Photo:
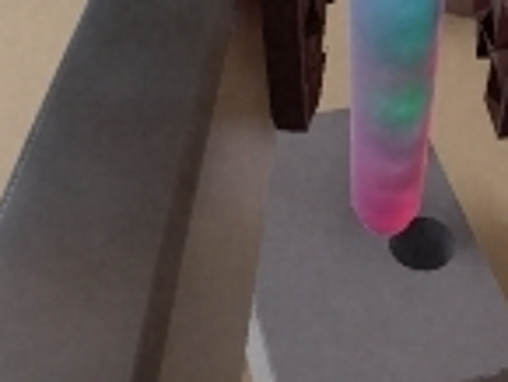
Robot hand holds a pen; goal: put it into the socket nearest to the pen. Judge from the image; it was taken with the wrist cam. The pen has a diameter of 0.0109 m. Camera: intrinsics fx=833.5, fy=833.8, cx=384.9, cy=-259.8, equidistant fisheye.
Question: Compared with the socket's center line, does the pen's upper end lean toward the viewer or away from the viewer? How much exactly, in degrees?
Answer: toward, 9 degrees

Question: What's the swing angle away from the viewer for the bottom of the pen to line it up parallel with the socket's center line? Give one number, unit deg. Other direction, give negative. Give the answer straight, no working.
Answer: -9

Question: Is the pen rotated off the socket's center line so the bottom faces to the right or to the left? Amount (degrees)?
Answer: right, 3 degrees

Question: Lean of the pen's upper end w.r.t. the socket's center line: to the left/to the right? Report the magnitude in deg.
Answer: left, 3 degrees

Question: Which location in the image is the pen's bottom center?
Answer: (385, 215)

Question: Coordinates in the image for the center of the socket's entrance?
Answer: (422, 243)

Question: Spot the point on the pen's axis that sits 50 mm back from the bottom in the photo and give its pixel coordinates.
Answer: (393, 42)

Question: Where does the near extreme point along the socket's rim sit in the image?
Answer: (417, 270)

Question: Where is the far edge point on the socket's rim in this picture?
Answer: (427, 217)

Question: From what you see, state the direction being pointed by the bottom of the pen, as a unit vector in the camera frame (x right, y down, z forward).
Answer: [-0.02, 0.85, 0.53]

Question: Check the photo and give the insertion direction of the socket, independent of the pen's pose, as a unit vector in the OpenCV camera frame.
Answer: [-0.09, 0.91, 0.40]

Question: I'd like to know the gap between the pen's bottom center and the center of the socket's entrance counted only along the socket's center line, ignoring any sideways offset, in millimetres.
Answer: 8.4 mm

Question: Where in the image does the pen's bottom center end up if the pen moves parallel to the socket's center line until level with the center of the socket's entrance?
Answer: (381, 240)
